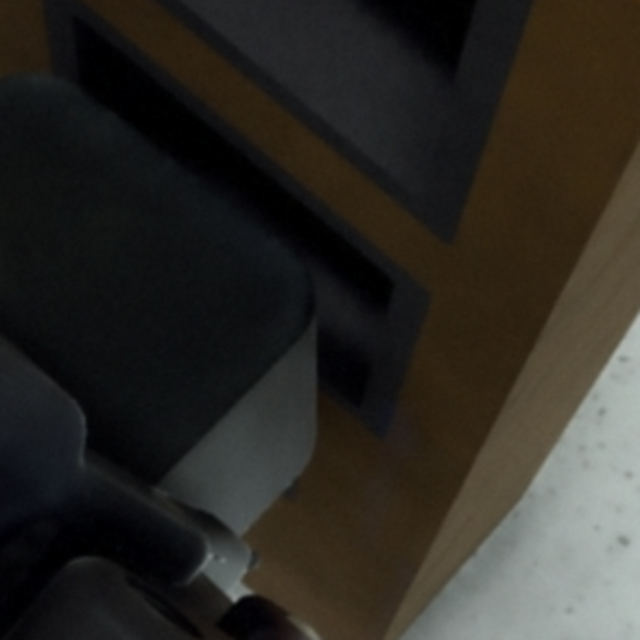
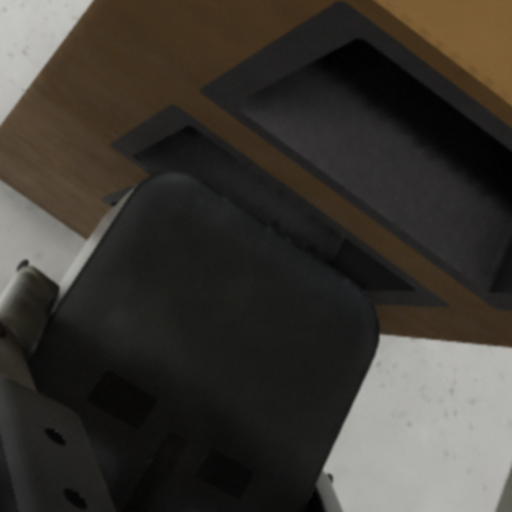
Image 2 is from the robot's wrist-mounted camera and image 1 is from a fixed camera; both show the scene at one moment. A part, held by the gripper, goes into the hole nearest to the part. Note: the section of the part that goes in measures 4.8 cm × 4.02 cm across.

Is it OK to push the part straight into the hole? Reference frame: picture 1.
Not yet. Roll the part 5° clockwise, as seen from its rear end. Then slide it straight in.
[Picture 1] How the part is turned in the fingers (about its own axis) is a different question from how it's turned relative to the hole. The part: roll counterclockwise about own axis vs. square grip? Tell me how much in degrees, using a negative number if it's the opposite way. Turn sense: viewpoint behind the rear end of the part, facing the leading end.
+1
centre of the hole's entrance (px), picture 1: [228, 227]
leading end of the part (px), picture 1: [199, 251]
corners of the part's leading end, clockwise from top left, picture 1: [58, 61], [324, 269], [320, 415], [98, 237]
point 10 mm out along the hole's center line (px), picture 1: [173, 279]
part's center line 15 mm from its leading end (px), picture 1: [114, 332]
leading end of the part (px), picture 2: [248, 241]
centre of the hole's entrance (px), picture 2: [262, 217]
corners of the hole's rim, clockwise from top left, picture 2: [130, 155], [190, 124], [419, 291], [318, 290]
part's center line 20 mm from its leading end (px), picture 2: [191, 342]
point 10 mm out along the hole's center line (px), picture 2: [235, 265]
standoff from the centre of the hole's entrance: 5 mm
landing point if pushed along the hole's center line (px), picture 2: [262, 216]
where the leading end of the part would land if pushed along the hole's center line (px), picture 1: [227, 225]
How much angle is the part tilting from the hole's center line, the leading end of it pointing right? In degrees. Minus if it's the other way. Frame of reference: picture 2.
0
